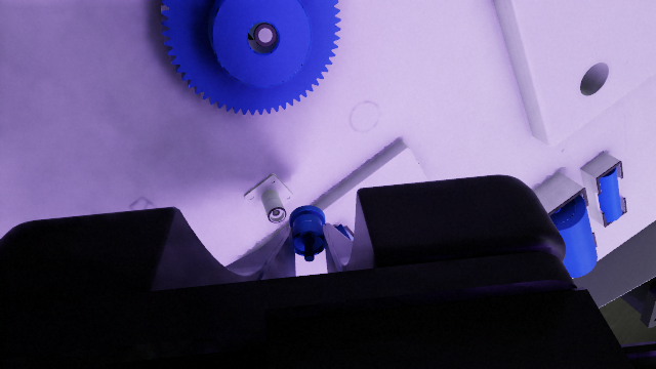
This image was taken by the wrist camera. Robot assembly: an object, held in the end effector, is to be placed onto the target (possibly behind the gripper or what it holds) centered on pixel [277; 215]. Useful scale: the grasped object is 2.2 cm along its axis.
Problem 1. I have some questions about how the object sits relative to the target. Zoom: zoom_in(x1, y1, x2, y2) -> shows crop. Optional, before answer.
zoom_in(230, 150, 350, 270)
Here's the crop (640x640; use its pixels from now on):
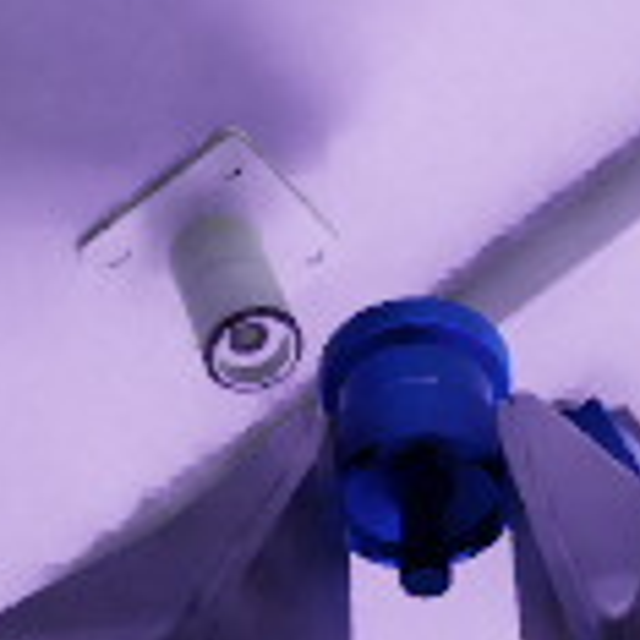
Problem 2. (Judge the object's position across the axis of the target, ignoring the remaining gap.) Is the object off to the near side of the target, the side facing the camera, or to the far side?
near
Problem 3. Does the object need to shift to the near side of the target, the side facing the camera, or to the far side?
far
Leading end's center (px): (414, 365)
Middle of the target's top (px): (254, 353)
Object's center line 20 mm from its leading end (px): (424, 557)
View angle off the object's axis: 41.6 degrees
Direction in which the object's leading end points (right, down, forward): [-0.07, -0.60, 0.80]
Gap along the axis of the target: 13.4 mm
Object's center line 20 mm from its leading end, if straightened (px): (497, 532)
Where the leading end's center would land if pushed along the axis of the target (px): (366, 270)
